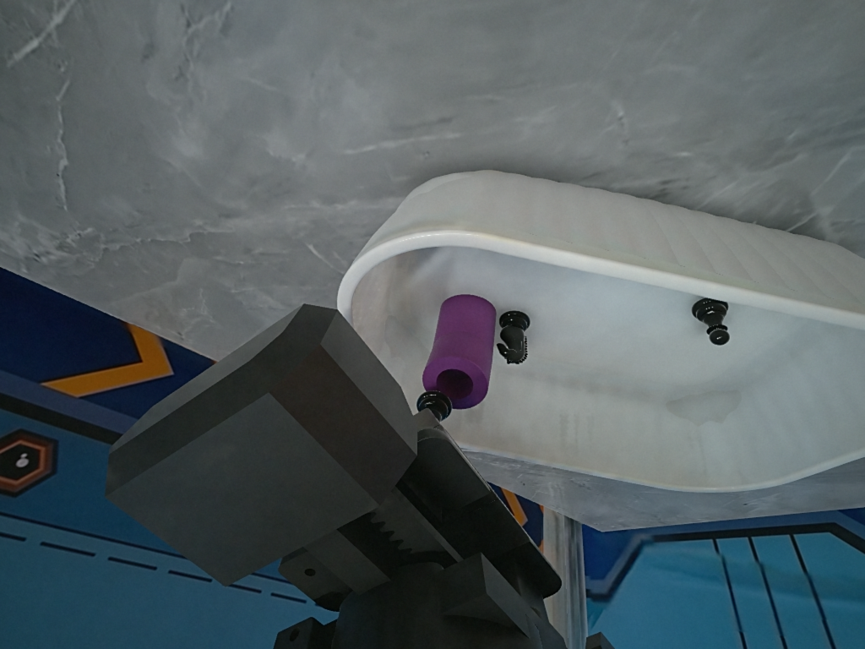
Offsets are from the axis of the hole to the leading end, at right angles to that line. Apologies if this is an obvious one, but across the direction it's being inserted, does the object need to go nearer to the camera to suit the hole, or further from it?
nearer
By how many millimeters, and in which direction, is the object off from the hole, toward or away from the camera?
12.1 mm away from the camera
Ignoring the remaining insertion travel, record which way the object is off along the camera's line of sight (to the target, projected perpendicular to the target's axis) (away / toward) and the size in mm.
Away, 12.1 mm
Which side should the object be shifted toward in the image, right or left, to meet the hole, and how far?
Right, 7.0 mm
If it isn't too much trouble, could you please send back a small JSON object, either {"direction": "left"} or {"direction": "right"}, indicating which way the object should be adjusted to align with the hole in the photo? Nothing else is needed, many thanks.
{"direction": "right"}
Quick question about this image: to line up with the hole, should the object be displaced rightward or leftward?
It should be displaced rightward.
